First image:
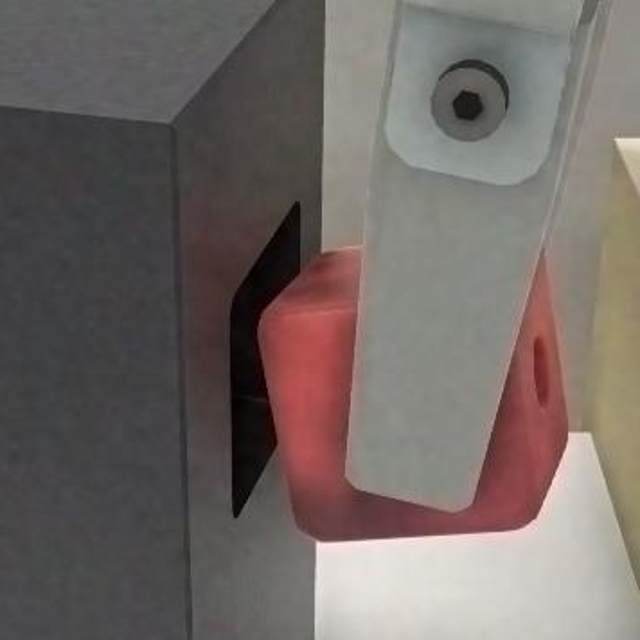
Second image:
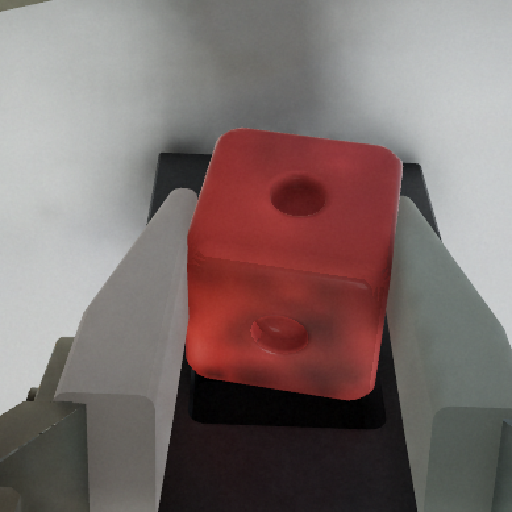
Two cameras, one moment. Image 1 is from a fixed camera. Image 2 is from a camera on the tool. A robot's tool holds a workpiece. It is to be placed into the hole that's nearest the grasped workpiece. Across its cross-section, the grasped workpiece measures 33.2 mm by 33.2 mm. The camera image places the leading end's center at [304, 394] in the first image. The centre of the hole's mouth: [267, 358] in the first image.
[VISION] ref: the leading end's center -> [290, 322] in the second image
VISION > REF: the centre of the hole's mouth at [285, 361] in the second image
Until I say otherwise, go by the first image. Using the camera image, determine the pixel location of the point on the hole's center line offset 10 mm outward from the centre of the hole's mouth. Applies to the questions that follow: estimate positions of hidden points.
[337, 367]

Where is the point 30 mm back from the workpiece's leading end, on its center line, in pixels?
[517, 374]

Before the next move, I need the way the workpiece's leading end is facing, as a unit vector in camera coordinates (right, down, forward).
[-0.93, 0.05, 0.35]

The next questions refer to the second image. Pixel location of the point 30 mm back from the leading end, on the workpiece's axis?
[297, 207]

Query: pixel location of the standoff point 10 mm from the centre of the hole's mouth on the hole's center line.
[288, 317]

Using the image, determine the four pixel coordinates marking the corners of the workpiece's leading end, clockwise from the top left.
[222, 246], [385, 270], [369, 409], [185, 379]

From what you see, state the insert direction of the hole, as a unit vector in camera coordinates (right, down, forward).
[-0.05, 0.89, 0.46]

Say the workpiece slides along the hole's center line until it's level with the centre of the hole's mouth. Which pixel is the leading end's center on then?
[289, 346]

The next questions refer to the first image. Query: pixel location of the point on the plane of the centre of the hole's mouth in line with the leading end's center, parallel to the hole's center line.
[265, 389]

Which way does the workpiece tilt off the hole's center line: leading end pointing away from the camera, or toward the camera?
away

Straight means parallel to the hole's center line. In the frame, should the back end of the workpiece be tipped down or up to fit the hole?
down

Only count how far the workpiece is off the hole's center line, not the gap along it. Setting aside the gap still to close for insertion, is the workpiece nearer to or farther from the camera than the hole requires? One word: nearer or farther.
farther

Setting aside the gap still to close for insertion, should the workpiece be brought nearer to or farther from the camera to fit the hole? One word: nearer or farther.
nearer

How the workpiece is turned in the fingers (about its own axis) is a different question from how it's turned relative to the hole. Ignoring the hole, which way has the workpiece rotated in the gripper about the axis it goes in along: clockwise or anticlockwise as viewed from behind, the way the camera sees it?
clockwise

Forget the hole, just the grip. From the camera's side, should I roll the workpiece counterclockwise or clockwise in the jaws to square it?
counterclockwise

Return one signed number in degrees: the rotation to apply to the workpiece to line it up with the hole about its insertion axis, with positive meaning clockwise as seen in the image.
-10

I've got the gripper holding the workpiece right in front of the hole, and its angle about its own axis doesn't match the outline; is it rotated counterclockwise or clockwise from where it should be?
It's rotated 10° clockwise from where it should be.

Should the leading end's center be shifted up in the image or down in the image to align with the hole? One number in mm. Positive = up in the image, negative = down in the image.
4.3

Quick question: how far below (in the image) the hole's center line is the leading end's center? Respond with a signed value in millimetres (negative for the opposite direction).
4.3
